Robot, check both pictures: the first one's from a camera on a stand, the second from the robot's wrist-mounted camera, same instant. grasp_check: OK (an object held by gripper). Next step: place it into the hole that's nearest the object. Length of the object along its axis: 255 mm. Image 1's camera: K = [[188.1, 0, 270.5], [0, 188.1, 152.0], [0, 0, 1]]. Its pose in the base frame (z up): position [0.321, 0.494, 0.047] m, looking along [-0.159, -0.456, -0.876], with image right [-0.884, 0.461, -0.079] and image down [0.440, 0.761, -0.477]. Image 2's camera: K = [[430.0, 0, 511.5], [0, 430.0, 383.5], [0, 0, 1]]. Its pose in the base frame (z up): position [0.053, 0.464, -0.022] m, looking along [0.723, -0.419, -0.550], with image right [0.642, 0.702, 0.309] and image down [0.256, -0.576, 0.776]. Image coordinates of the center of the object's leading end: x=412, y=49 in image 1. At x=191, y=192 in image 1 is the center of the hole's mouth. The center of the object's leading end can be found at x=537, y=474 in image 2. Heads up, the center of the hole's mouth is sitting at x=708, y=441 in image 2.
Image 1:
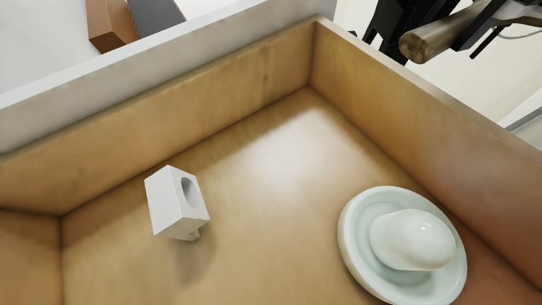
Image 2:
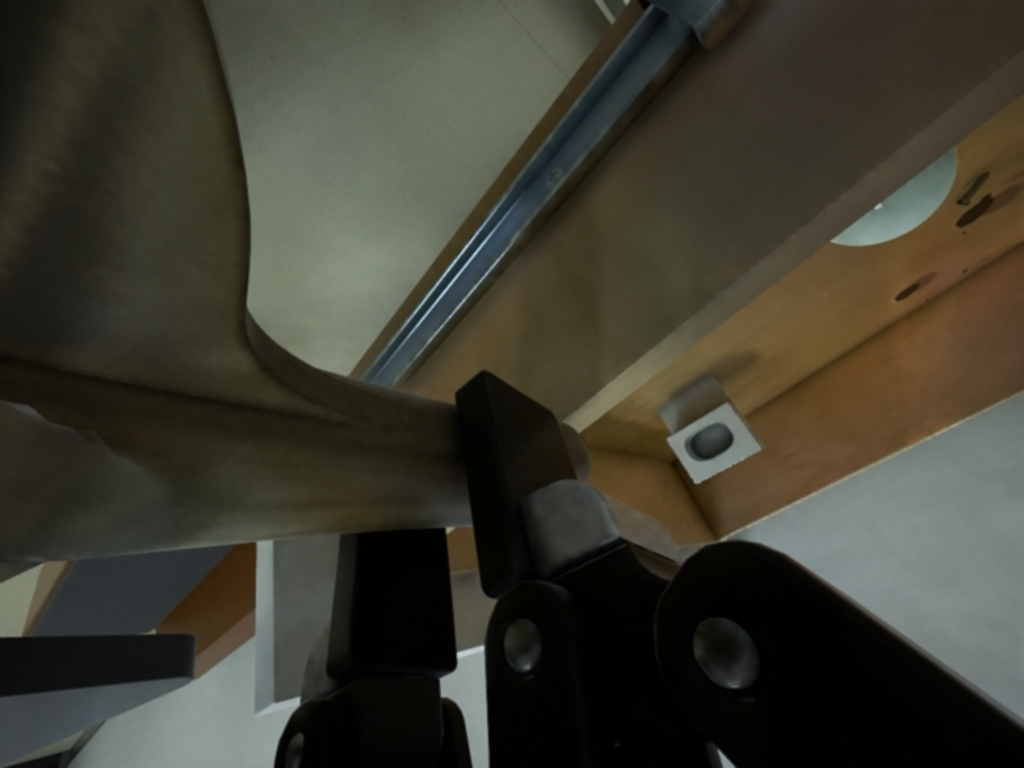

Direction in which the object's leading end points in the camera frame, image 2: [0.54, 0.21, 0.81]
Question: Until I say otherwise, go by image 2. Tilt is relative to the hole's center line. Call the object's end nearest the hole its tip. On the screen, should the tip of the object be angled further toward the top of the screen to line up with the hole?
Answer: Yes
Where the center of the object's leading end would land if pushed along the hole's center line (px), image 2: x=703, y=442
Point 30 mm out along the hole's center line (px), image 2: x=699, y=443
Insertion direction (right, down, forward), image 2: [0.56, 0.08, 0.83]
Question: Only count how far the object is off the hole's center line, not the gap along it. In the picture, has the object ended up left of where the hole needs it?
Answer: Yes
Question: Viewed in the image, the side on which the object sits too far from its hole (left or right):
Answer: Left
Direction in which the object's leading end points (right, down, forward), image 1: [-0.90, 0.43, -0.02]
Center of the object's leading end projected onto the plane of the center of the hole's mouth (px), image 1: x=191, y=190
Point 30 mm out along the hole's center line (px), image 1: x=218, y=175
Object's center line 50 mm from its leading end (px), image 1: x=462, y=25
